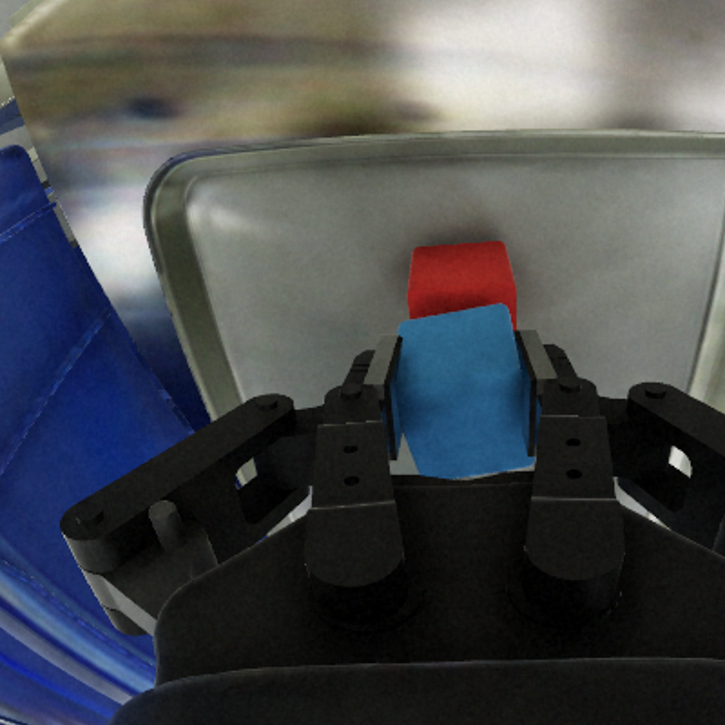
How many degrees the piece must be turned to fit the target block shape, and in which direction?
8° clockwise

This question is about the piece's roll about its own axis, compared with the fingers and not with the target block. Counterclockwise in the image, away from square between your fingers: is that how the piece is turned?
Yes

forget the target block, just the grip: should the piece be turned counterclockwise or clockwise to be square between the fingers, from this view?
clockwise

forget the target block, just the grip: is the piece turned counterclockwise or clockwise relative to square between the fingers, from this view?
counterclockwise
